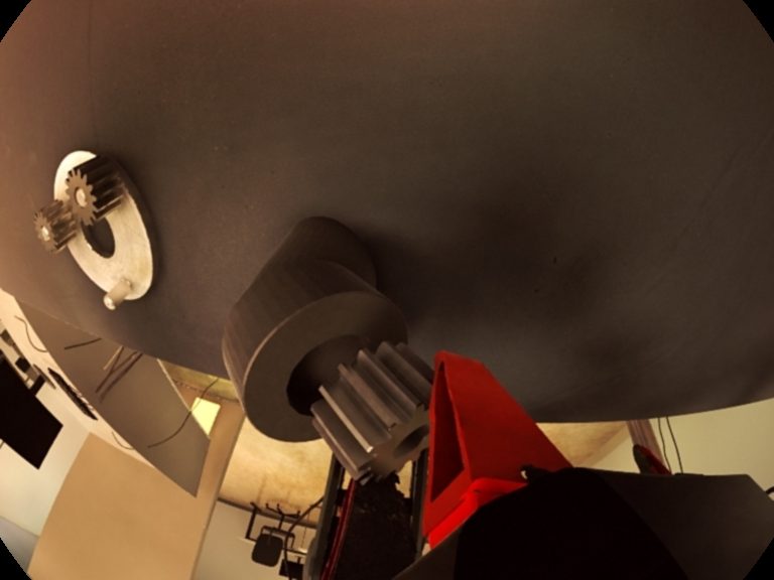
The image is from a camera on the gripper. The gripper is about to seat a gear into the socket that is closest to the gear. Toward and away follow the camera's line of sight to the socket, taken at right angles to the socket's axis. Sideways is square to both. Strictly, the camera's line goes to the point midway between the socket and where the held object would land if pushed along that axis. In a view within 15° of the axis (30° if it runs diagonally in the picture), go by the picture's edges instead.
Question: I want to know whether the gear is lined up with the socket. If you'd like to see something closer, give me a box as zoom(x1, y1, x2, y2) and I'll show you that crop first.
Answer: zoom(160, 220, 450, 510)
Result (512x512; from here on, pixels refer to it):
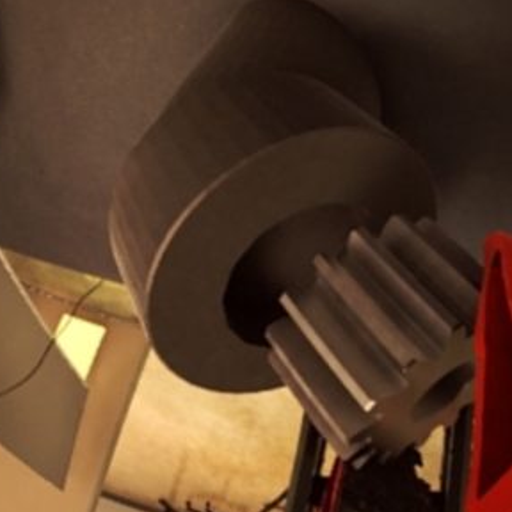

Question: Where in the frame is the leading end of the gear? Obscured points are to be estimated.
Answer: (360, 301)

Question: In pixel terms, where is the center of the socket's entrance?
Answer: (308, 280)

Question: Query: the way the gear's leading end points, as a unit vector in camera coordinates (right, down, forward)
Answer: [-0.61, -0.48, 0.63]

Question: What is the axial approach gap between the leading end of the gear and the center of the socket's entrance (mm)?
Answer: 21.2 mm

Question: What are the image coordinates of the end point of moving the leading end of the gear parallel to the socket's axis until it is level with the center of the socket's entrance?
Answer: (306, 240)

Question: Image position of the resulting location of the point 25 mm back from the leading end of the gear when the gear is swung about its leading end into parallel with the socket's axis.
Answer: (442, 388)

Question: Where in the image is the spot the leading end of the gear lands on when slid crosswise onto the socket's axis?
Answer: (358, 341)

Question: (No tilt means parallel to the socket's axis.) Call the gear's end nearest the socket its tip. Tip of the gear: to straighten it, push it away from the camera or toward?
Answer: Away

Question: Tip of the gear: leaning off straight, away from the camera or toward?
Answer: Toward

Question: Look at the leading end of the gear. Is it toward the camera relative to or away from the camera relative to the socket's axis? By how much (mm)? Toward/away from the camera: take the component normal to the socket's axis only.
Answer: Toward, 11.4 mm

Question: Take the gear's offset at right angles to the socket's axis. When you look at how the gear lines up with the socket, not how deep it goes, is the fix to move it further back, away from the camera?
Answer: Yes

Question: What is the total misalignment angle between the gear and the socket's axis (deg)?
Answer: 4°
